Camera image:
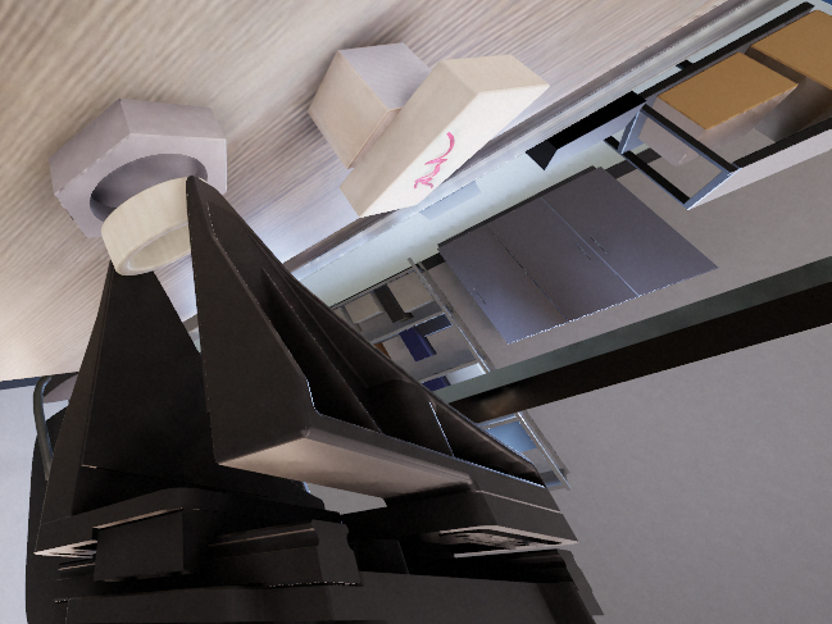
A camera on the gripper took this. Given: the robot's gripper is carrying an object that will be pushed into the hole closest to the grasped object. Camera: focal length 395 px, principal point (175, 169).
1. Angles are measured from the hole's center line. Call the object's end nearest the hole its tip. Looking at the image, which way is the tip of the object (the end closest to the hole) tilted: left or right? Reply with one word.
left
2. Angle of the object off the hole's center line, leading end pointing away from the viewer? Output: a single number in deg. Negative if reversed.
-8
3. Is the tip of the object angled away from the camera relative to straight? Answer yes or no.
no
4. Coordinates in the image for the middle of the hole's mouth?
(150, 193)
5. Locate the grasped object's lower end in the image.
(156, 210)
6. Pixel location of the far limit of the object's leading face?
(160, 229)
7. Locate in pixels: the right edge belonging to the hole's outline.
(207, 175)
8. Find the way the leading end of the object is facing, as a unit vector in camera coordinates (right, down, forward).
[-0.43, -0.80, 0.42]
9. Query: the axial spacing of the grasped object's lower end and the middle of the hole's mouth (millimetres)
7.8 mm
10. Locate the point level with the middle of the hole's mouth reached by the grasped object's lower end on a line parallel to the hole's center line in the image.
(150, 193)
